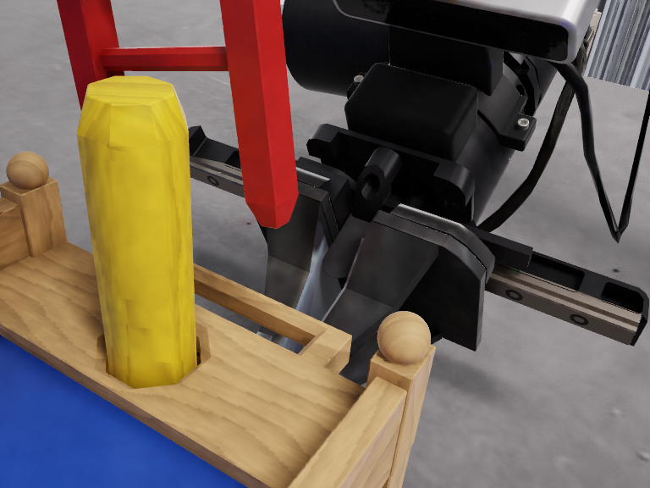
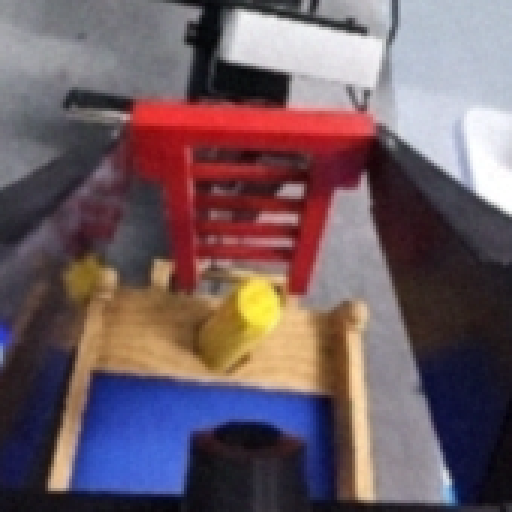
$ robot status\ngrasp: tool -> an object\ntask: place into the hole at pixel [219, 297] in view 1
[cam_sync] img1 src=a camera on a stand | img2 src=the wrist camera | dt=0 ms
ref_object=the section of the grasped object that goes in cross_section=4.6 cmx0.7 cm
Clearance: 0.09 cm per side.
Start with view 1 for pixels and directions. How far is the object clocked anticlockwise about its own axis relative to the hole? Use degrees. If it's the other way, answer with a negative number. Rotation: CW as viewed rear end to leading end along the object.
0

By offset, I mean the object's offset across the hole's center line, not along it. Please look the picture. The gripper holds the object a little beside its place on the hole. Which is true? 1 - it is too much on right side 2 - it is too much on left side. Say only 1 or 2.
2

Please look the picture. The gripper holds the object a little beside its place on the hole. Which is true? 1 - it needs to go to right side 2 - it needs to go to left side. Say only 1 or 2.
1

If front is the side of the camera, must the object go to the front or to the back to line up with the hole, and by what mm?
To the back, 7 mm.

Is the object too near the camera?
Yes

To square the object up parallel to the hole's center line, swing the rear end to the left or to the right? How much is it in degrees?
right, 7 deg

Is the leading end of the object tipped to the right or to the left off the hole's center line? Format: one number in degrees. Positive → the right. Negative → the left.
7

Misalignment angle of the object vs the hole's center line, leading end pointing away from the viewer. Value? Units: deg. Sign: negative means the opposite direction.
-11

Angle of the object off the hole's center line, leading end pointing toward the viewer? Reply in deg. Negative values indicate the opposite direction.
11
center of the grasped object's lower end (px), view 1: [194, 212]
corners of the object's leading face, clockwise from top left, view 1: [108, 203], [125, 196], [293, 221], [278, 230]
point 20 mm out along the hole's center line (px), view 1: [219, 221]
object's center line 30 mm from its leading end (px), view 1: [168, 52]
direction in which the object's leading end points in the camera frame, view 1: [0.07, 0.92, 0.38]
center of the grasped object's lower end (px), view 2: [242, 287]
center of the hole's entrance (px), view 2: [226, 286]
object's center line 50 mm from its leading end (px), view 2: [246, 221]
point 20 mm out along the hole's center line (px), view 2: [237, 270]
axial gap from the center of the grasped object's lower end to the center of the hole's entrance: 26 mm
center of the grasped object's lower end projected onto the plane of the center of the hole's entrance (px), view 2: [226, 308]
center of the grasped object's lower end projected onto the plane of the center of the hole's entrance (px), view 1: [197, 316]

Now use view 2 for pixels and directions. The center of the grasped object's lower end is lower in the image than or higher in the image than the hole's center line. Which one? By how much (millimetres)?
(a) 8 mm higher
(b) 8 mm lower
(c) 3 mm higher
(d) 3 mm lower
b

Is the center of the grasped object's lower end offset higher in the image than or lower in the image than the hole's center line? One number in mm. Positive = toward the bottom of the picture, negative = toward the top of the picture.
8
